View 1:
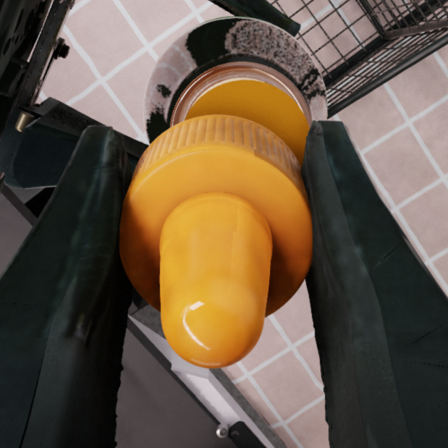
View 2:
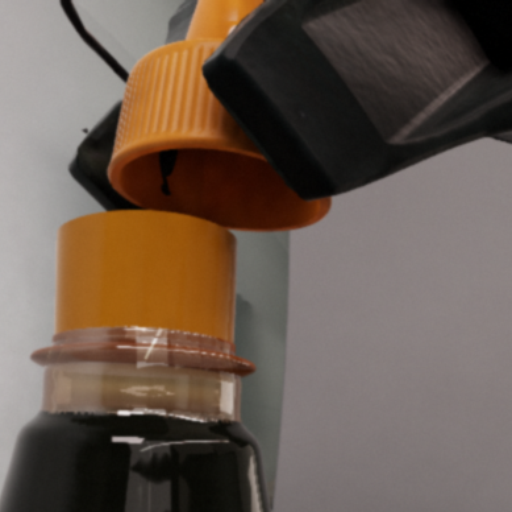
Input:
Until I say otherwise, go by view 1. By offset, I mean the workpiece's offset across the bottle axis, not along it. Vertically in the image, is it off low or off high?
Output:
Low

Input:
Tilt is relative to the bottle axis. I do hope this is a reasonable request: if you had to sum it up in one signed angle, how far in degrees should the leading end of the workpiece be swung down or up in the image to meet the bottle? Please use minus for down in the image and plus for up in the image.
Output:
-6°

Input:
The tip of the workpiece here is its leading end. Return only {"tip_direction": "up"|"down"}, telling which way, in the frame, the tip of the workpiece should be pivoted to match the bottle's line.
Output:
{"tip_direction": "down"}

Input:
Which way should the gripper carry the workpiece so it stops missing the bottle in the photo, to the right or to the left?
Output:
It should carry it to the right.

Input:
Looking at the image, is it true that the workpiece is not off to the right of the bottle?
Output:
Yes
